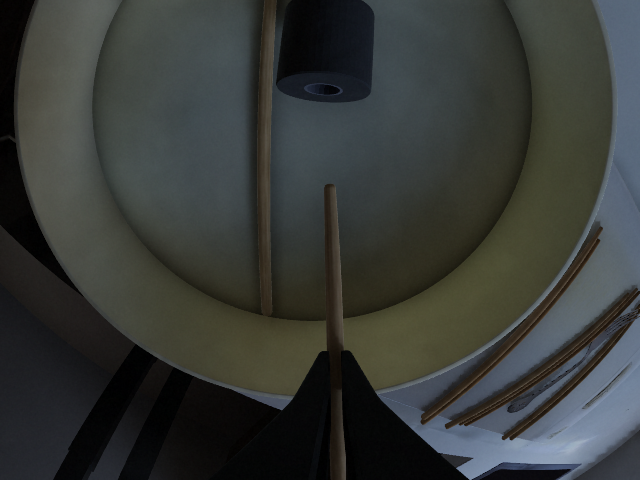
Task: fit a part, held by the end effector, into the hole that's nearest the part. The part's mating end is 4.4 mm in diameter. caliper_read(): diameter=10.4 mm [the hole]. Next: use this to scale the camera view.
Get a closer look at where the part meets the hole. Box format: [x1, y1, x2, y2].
[210, 40, 460, 290]
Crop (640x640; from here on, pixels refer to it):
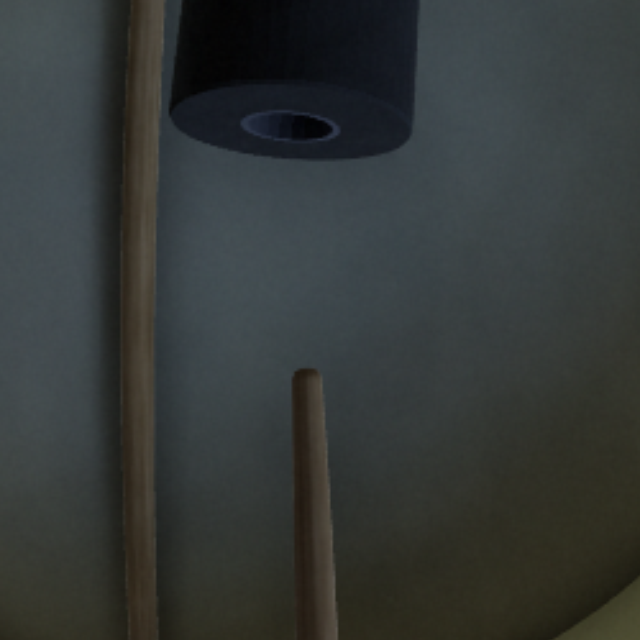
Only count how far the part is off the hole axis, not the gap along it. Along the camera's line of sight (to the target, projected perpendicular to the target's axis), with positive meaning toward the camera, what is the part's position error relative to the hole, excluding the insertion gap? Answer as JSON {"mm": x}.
{"mm": -2}
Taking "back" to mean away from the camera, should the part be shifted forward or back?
forward
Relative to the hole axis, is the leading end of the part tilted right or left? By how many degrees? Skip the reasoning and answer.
left, 7 degrees
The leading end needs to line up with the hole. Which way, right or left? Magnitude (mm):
left, 4 mm
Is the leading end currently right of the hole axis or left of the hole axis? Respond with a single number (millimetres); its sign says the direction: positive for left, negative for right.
-4
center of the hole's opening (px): (290, 127)
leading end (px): (306, 367)
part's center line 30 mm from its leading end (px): (315, 607)
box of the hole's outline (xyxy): [248, 113, 332, 139]
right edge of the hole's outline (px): (333, 130)
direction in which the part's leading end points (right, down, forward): [-0.04, -0.99, -0.12]
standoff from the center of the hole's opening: 30 mm
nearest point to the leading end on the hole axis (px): (271, 364)
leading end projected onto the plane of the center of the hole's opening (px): (324, 135)
